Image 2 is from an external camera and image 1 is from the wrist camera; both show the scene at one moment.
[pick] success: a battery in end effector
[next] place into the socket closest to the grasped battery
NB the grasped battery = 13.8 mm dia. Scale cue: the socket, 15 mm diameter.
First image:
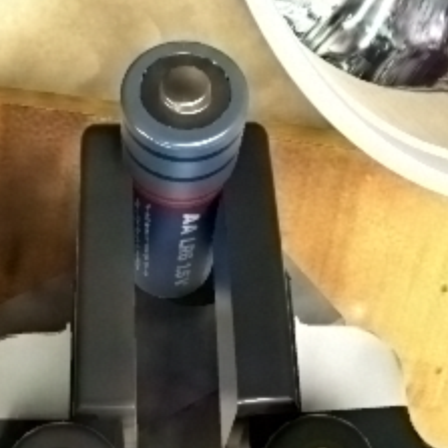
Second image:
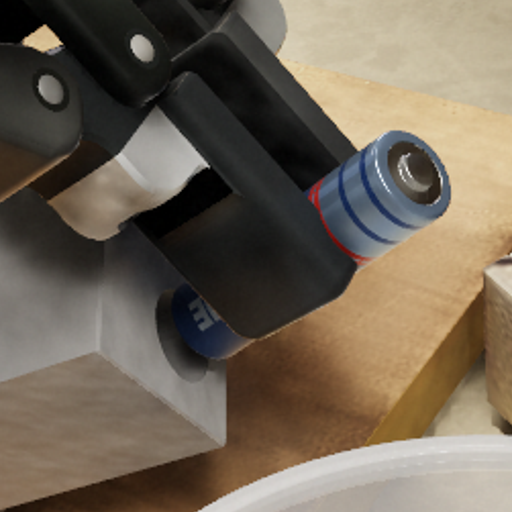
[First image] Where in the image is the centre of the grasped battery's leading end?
x=168, y=258
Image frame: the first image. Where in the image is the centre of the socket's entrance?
x=198, y=268
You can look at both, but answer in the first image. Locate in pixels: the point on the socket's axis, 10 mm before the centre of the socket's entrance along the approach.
x=189, y=227
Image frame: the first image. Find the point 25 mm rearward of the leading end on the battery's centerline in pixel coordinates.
x=175, y=190
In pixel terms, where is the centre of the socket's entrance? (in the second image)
x=182, y=335
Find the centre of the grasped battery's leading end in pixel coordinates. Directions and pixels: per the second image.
x=205, y=319
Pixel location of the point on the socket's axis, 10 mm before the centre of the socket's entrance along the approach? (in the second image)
x=238, y=318
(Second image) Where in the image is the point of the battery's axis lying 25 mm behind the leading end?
x=305, y=250
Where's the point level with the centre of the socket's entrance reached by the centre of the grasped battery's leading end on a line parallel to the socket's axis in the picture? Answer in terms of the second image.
x=192, y=324
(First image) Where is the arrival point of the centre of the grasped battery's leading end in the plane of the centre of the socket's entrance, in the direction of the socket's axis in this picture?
x=171, y=268
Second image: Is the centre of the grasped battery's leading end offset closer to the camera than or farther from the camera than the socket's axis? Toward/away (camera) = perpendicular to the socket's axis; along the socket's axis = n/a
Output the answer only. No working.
Farther
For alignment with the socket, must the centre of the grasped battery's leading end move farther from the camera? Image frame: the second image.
No
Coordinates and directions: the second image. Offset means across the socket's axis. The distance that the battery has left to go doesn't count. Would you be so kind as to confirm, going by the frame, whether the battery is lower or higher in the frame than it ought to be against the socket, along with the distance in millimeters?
Higher, 1.3 mm
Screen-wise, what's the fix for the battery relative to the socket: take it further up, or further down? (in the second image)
Take it further down on the screen.
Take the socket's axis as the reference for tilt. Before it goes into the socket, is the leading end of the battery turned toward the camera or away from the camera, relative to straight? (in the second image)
away
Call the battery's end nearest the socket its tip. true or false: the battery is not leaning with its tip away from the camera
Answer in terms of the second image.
false
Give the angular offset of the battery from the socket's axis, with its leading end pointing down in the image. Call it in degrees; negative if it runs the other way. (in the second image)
12
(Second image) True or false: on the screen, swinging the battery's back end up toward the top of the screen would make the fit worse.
True
